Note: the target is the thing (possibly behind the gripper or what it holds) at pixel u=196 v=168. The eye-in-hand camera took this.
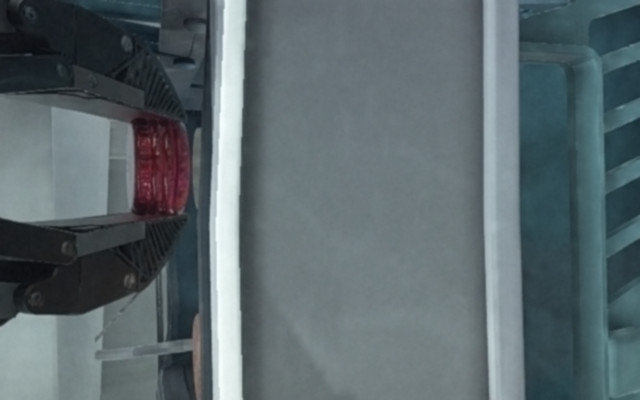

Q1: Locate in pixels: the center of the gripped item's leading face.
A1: [180, 168]

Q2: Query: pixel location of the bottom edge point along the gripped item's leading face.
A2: [180, 215]

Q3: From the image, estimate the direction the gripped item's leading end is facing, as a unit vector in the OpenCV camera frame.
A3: [0.87, -0.01, 0.49]

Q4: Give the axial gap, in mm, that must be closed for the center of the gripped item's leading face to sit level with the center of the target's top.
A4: 6.2 mm

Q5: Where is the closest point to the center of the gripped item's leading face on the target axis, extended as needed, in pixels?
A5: [180, 168]

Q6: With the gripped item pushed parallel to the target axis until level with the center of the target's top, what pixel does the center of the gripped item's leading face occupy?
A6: [196, 168]

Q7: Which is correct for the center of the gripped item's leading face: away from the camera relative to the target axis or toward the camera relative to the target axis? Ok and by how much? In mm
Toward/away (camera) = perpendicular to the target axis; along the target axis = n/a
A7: Unclear from this view: somewhere between 5.0 mm toward and 10.0 mm away. A closer look or another angle would help.

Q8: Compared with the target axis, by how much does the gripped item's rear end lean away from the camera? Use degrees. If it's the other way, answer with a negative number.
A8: -7.1

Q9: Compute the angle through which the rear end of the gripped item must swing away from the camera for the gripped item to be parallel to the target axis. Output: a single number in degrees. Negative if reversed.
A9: 7.1
